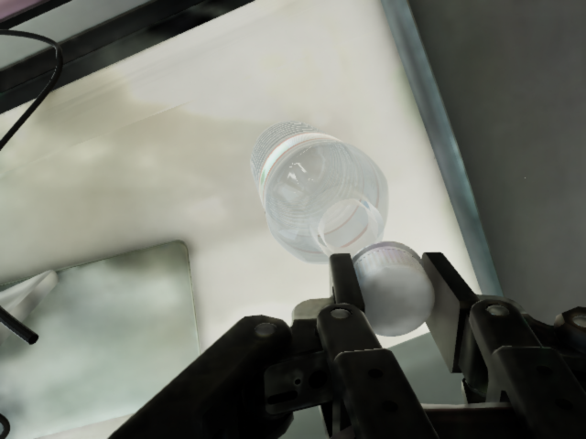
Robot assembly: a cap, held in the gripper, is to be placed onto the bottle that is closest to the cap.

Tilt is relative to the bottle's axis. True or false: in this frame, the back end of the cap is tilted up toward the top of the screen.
False
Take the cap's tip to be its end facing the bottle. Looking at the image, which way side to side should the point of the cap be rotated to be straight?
Left
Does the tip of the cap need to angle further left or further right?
Further left
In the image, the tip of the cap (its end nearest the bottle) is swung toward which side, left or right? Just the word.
right
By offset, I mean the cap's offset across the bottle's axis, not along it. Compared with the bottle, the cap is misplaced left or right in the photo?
Right
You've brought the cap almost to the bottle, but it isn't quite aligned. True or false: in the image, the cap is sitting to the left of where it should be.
False
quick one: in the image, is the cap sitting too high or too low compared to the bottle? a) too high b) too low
b
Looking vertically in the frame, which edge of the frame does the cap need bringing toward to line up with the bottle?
The top edge
